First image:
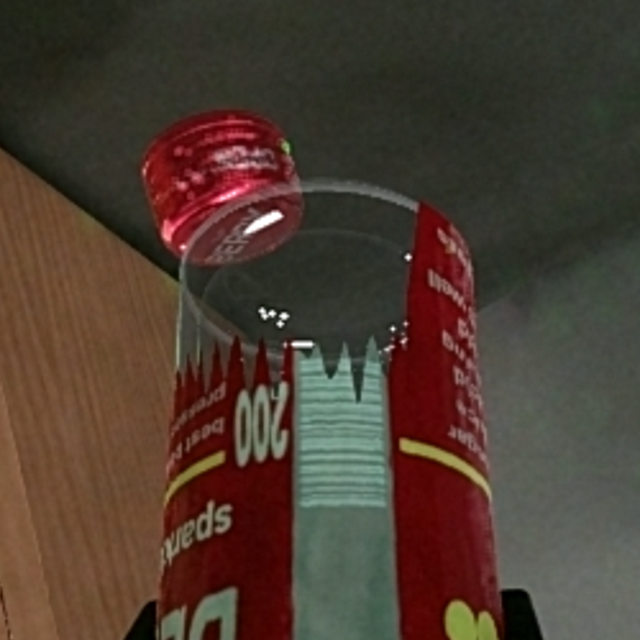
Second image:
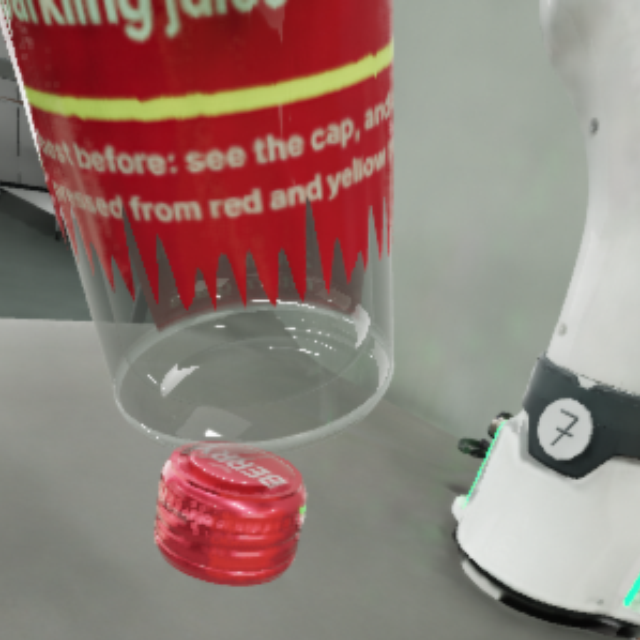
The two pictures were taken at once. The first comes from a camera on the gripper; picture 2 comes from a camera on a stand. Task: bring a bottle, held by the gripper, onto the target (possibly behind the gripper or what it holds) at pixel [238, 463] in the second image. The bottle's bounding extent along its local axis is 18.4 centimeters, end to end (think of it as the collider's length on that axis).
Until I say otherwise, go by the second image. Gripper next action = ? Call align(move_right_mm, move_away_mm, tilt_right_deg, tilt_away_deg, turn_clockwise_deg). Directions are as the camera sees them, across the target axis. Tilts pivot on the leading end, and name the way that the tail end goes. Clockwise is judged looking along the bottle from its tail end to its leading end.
align(-1.2, -14.3, 16, 15, 0)

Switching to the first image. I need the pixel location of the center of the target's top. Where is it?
(238, 237)

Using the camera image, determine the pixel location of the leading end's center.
(326, 267)

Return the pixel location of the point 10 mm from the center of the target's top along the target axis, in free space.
(252, 285)

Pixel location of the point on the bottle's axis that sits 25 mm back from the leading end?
(328, 378)

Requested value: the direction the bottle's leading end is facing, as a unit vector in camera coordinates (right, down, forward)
[-0.05, -0.87, 0.49]

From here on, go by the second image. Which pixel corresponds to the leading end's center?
(256, 388)

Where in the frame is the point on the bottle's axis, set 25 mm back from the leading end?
(237, 256)

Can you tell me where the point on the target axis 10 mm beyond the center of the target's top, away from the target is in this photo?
(246, 411)

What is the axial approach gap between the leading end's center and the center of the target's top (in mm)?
10.1

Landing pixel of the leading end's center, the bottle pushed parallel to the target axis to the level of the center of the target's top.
(248, 437)

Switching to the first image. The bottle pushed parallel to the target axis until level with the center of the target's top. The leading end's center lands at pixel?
(312, 220)

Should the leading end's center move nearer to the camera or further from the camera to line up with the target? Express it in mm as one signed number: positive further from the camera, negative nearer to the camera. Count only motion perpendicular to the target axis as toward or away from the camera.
-1.6

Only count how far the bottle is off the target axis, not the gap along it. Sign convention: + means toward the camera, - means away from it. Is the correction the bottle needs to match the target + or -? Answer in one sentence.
The correction is +.

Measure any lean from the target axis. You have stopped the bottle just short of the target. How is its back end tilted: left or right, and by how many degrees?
Left, 14°

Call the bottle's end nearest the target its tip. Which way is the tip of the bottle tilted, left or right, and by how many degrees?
Right, 14 degrees
